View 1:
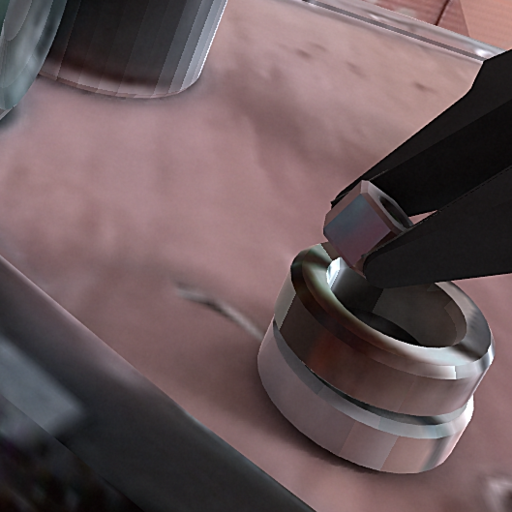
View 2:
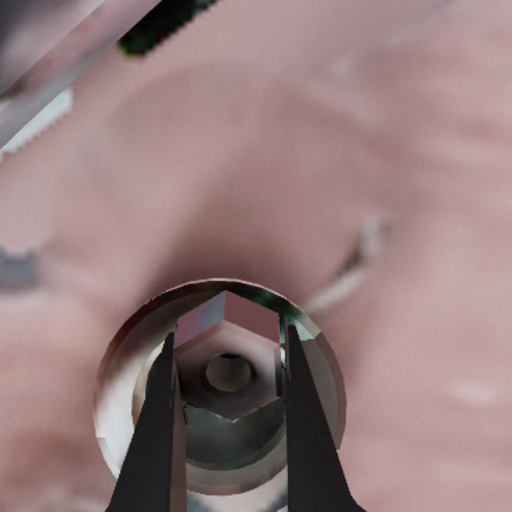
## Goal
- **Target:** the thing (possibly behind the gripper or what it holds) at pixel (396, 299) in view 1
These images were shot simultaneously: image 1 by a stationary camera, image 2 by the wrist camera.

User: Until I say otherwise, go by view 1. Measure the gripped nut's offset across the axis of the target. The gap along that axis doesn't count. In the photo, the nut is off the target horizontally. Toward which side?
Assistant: The left side

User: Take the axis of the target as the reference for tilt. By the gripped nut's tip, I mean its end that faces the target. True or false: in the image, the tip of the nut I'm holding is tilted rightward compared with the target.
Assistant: False

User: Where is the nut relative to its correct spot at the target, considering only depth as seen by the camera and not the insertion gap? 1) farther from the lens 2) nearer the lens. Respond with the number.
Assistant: 2

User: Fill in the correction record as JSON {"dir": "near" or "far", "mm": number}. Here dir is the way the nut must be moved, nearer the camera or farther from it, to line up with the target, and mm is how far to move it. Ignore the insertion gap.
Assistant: {"dir": "far", "mm": 5}

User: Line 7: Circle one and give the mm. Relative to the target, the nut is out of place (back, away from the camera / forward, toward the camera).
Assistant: Forward, toward the camera, 5 mm

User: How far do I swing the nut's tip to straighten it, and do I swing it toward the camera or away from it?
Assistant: 12°, away from the camera

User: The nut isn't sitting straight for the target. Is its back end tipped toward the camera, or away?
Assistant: Away
